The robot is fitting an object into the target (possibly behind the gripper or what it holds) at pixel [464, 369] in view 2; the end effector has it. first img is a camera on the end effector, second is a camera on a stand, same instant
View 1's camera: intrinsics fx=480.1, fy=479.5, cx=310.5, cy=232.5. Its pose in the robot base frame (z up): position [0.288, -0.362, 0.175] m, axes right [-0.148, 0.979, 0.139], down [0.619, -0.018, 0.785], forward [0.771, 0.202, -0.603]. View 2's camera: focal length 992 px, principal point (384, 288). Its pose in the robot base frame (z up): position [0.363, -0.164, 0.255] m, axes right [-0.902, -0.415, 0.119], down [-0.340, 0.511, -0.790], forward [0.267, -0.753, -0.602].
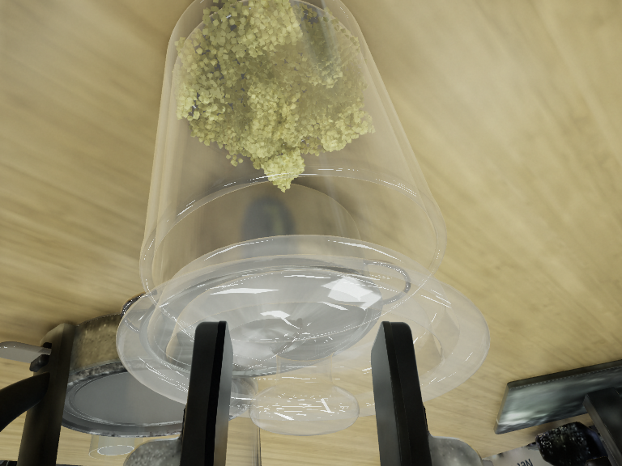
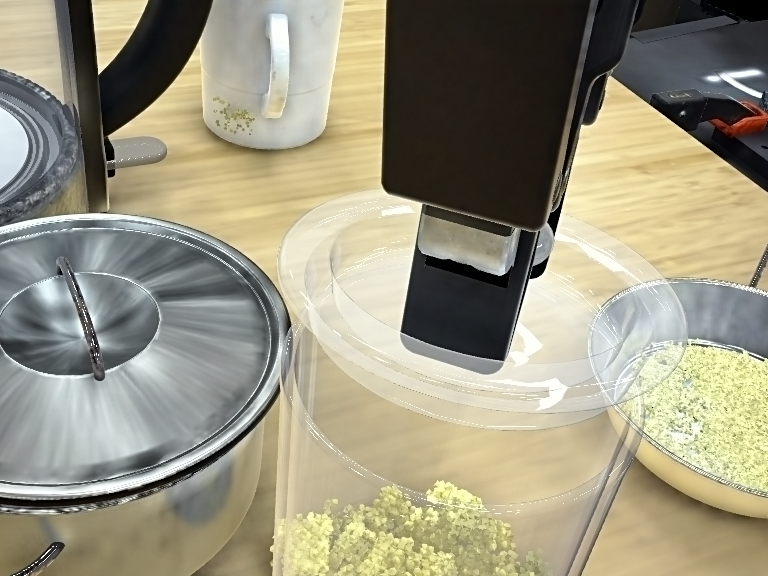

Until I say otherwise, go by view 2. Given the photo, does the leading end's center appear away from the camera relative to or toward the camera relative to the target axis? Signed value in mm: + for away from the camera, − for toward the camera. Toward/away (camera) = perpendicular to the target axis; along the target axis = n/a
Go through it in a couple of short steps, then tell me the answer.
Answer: View 2: leading end at (470, 331), target at (464, 369)
View 1: leading end at (304, 313), target at (298, 277)
Let g be the gap along the axis, d the offset away from view 2's camera, and s the offset to the right in view 2
s ≈ -0.4 mm
In view 2 it looks 8.8 mm out along the axis: 0.76 g + 0.65 d = 8.8
In view 1 it looks 0.0 mm across the axis (right is positive): -1.0 d - 0.01 s = 0.0
Solving: g = 11.6 mm, d = 0.0 mm
Answer: 0.0

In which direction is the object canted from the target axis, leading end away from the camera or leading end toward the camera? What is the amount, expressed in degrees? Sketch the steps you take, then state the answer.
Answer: Leading end at (470, 331)
10 mm back along its center line: (479, 293)
If it were straight, that would be at (478, 296)
The difference has a component of 3.4 px away from the camera
At about 2.65 px/mm, that's 3.4 / 2.65 = 1.3 mm
Its back end leans asin(1.3 / 10) = 7° that way, so its leading end points toward the camera
Answer: Toward, 7 degrees
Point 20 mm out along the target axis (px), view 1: (308, 341)
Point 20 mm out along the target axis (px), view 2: (479, 303)
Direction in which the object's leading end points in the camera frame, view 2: [-0.15, 0.86, 0.49]
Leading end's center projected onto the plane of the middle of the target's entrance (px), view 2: (462, 368)
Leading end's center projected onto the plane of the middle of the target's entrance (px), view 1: (298, 277)
